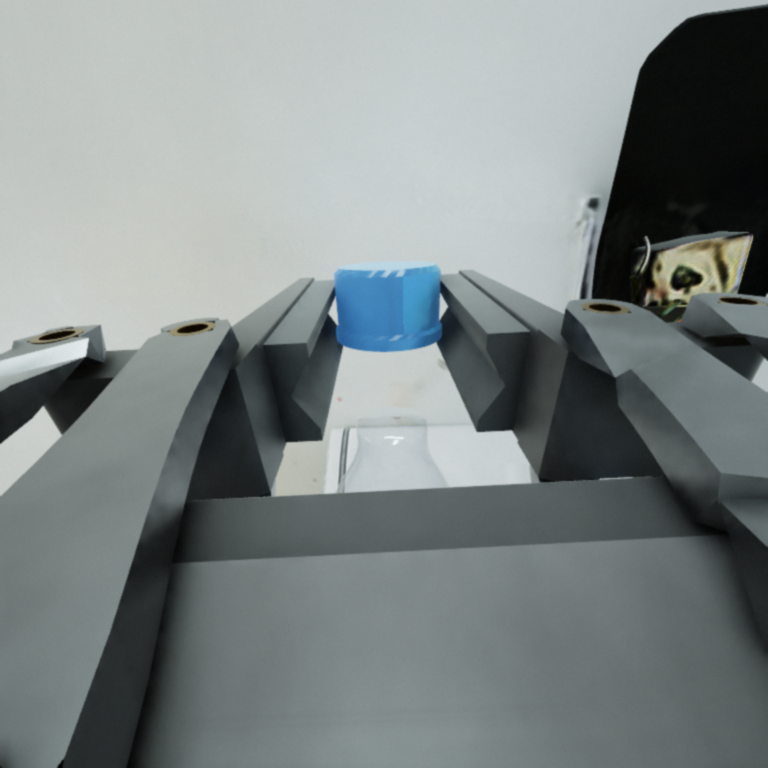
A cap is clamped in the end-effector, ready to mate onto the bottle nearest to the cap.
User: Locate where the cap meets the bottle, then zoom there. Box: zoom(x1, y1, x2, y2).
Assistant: zoom(240, 220, 530, 510)
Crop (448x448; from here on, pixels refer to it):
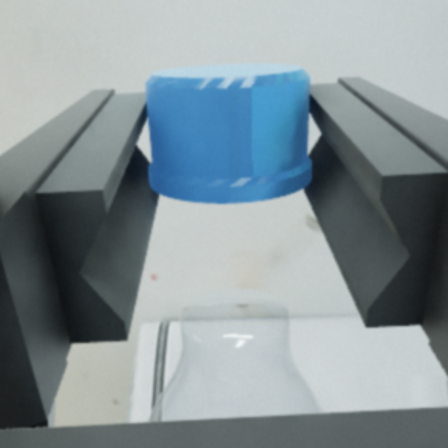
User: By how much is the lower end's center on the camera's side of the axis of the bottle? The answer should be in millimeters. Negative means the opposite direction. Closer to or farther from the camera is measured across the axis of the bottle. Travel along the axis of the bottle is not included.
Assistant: 2.4
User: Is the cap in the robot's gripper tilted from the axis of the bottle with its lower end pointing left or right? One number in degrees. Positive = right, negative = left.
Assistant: 0
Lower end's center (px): [230, 178]
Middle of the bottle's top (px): [234, 314]
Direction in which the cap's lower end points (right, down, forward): [0.04, 0.91, 0.41]
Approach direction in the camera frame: [0.04, 0.91, 0.42]
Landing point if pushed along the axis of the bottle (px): [234, 319]
